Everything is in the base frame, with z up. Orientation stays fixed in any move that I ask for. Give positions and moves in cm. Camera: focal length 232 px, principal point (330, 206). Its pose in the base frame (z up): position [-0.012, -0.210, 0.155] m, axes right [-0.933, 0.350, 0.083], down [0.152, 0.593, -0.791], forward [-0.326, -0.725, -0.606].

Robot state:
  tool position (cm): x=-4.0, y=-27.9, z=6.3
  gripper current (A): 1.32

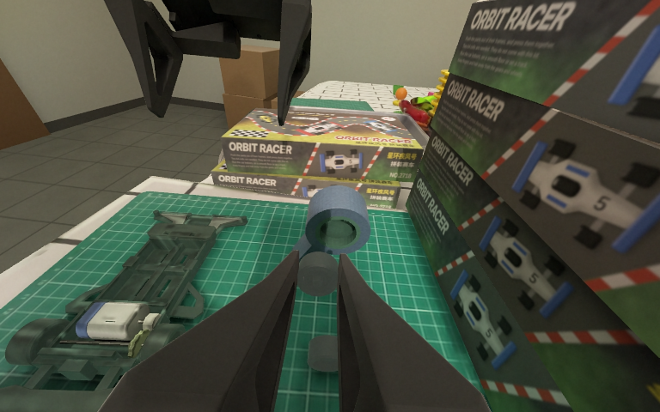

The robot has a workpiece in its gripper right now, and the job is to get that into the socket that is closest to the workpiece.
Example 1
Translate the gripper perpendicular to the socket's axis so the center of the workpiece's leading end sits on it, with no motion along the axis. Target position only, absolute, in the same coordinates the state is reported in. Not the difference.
x=-5.0, y=-27.5, z=6.0
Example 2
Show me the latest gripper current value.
1.32 A
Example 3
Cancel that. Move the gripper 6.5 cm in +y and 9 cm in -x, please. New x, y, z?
x=-13.0, y=-21.4, z=6.3
